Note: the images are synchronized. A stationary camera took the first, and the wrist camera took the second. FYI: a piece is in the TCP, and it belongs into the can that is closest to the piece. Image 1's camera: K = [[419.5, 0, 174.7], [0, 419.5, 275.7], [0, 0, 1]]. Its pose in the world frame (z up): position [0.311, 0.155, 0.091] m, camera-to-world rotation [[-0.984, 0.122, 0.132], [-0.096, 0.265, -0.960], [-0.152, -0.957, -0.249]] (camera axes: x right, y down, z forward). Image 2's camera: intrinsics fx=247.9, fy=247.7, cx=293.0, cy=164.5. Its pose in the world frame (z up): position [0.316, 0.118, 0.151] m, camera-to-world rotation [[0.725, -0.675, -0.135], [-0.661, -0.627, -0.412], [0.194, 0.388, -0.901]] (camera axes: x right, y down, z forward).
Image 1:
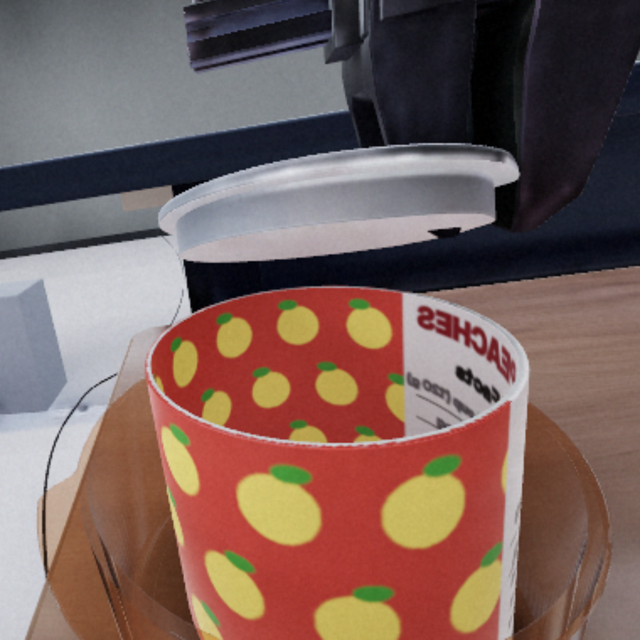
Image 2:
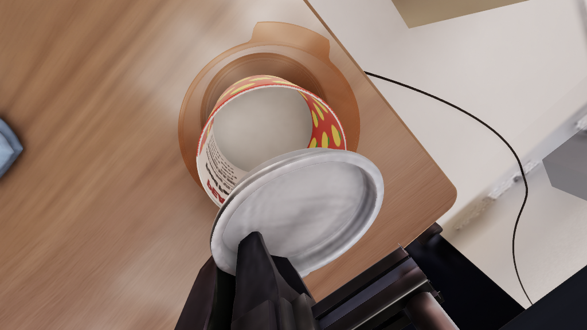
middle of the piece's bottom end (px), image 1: [318, 246]
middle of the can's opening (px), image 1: [310, 337]
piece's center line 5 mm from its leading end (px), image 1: [316, 222]
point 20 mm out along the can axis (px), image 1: [302, 231]
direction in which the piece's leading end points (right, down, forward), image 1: [0.08, 1.00, -0.06]
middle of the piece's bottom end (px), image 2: [296, 210]
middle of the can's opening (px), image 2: [276, 162]
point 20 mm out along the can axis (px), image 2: [283, 185]
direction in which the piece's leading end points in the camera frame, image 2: [-0.36, -0.59, 0.72]
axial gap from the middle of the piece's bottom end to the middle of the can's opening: 13.6 mm
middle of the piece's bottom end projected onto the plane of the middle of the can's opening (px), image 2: [290, 193]
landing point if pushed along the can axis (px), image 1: [323, 307]
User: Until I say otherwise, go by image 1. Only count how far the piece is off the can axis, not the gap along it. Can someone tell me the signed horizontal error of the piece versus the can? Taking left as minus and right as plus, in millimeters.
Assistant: +2.8 mm
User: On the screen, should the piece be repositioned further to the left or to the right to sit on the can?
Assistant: It should be repositioned further to the left.
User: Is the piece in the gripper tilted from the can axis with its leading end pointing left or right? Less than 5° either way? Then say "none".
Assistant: none
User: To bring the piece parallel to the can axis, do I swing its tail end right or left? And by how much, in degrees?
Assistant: 1.2° right
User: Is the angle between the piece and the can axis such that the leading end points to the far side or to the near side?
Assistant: near side
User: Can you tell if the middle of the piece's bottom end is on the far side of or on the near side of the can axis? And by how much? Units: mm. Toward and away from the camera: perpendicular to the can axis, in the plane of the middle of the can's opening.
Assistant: 15.7 mm to the far side
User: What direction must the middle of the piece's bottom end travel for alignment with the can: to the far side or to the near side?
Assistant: near side
